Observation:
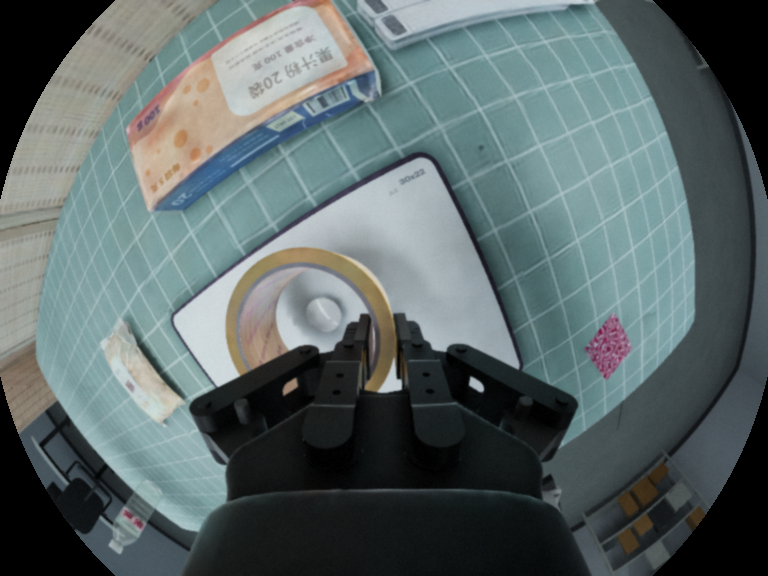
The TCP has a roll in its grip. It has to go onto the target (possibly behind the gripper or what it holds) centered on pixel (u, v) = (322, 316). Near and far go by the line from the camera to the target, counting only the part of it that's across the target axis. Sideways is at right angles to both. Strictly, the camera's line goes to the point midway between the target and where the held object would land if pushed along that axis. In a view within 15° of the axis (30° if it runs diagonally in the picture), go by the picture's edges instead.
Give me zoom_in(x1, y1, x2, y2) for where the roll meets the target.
zoom_in(240, 230, 420, 410)
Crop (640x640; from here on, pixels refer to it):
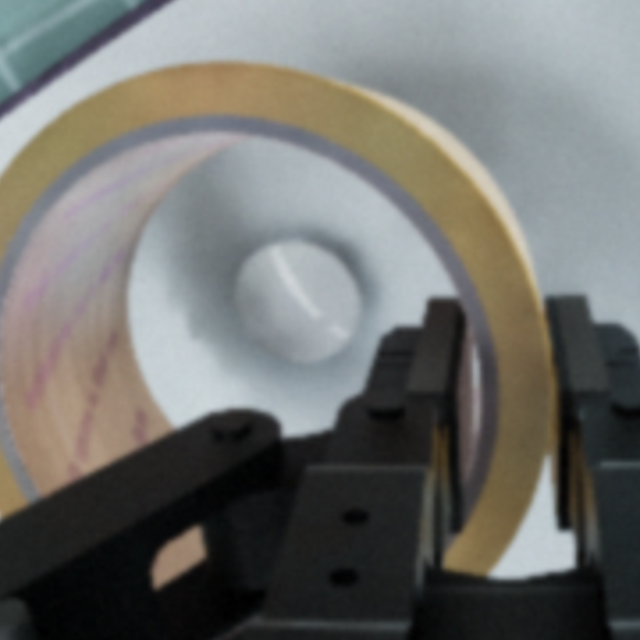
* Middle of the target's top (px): (293, 308)
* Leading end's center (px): (301, 318)
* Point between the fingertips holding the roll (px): (508, 368)
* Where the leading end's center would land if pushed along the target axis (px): (318, 286)
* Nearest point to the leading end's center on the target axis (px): (274, 342)
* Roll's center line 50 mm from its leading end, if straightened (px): (237, 443)

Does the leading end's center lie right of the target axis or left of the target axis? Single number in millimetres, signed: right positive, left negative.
+2.5

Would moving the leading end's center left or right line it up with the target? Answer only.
Left

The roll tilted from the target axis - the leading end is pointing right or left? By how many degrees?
Right, 5°

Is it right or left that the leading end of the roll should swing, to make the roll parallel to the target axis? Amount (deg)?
Left, 5°

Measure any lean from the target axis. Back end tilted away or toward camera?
toward

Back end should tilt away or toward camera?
away

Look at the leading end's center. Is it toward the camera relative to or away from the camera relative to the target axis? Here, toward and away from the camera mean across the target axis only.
Toward
